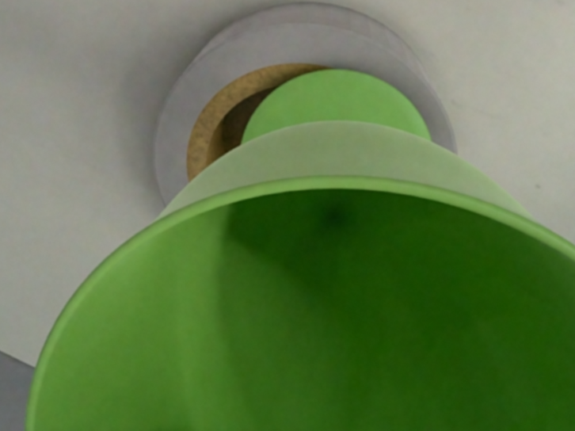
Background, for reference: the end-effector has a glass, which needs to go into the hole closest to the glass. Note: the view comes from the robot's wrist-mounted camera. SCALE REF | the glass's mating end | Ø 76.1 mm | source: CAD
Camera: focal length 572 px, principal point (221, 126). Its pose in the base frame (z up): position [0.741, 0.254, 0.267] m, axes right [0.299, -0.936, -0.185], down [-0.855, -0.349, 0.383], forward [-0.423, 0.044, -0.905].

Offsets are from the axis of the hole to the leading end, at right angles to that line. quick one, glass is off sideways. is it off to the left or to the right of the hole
to the right
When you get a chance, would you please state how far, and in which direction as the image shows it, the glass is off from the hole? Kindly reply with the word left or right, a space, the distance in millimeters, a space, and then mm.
right 14.5 mm
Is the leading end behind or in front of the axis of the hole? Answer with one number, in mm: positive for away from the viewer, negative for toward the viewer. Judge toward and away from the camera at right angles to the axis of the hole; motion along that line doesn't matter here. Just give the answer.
-11.6
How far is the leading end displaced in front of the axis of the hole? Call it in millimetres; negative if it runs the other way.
11.6
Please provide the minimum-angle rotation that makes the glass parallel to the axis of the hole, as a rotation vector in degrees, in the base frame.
[4, -11, 0]
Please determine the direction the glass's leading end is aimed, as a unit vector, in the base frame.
[-0.20, -0.06, -0.98]
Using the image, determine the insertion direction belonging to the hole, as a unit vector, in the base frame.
[0.00, 0.00, -1.00]
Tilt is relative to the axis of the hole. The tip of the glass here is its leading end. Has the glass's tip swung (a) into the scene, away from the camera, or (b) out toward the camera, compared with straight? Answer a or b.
a
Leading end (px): (333, 164)
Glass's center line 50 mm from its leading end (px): (335, 203)
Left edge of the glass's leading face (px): (239, 155)
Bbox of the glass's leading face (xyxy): [239, 69, 433, 253]
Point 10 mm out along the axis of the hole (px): (295, 184)
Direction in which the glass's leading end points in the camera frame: [0.18, -0.18, 0.97]
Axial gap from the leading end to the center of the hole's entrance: 11.6 mm
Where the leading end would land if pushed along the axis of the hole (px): (334, 152)
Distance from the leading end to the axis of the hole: 18.6 mm
